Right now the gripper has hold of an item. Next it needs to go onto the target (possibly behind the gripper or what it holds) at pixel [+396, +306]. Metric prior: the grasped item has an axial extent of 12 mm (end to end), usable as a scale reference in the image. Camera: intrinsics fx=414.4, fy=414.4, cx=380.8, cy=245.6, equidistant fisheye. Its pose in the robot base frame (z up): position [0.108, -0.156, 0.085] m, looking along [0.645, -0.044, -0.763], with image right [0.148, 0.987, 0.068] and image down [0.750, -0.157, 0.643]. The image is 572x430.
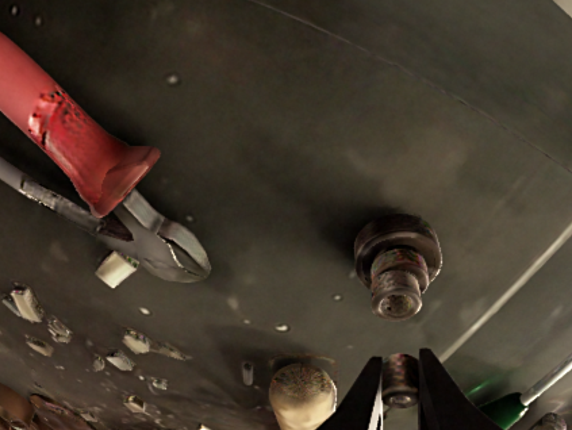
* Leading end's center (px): [400, 363]
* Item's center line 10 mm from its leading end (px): [400, 393]
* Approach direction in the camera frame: [-0.07, -0.64, 0.76]
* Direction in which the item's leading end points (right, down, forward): [0.02, -0.66, 0.75]
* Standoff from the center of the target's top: 20 mm
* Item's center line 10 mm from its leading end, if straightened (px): [404, 393]
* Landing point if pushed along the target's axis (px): [394, 310]
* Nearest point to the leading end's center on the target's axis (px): [403, 359]

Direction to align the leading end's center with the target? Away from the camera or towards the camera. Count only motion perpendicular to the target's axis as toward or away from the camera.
Towards

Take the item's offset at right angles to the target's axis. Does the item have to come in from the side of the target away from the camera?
Yes

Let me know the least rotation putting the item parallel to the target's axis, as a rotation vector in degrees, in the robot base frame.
[-5, 0, 0]

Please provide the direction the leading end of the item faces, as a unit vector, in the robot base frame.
[-0.01, 0.09, -1.00]

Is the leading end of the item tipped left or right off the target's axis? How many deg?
5° right

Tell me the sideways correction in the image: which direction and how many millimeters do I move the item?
Right, 1 mm

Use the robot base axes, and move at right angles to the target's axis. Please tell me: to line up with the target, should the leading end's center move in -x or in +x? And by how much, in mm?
2 mm -x

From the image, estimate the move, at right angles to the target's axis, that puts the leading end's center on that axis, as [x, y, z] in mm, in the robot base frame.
[-1.8, 1.0, 0.0]
